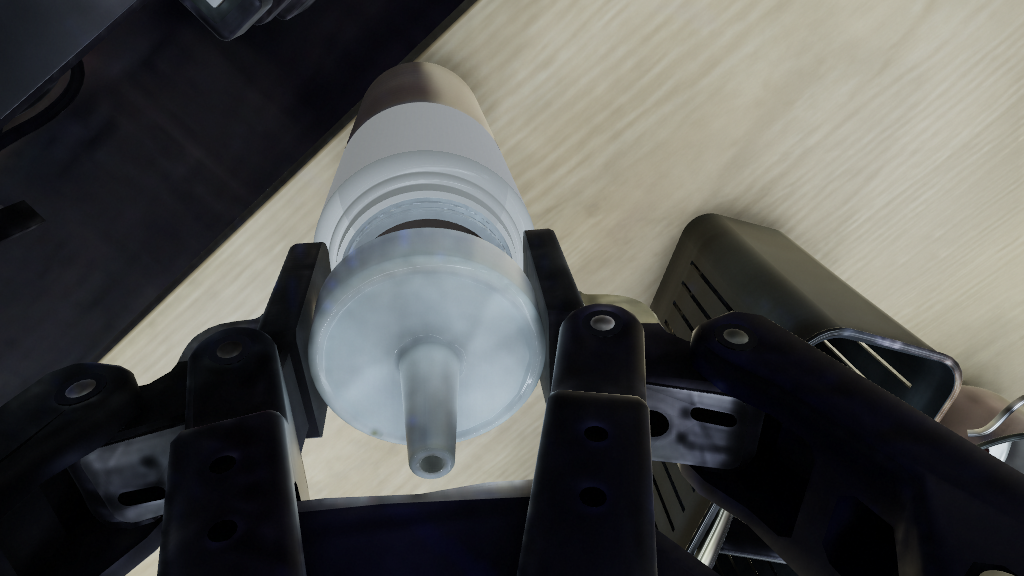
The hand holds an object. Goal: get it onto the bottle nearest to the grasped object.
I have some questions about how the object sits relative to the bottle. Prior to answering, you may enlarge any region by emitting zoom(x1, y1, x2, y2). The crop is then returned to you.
zoom(240, 110, 630, 500)
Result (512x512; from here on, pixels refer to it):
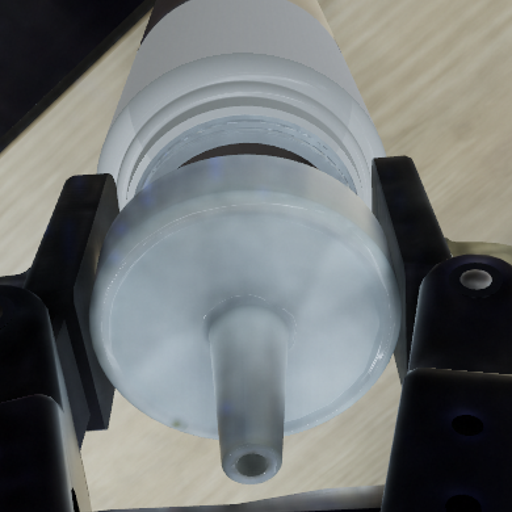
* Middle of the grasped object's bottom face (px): (248, 283)
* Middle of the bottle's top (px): (248, 236)
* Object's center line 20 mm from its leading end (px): (250, 379)
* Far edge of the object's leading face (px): (252, 394)
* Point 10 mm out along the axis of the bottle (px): (249, 268)
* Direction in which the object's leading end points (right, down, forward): [-0.12, -0.52, 0.85]
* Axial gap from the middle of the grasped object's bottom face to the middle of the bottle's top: 14.2 mm
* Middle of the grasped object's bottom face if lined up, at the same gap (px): (250, 282)
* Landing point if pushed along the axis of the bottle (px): (246, 237)
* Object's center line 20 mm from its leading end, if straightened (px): (251, 368)
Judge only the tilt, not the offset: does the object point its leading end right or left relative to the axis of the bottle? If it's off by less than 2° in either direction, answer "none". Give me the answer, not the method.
none
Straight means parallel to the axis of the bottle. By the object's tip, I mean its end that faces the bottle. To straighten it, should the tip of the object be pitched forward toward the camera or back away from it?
The tip should be pitched back away from the camera.
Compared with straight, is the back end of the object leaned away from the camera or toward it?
Away from the camera
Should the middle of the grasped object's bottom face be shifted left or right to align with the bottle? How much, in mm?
0.4 mm right
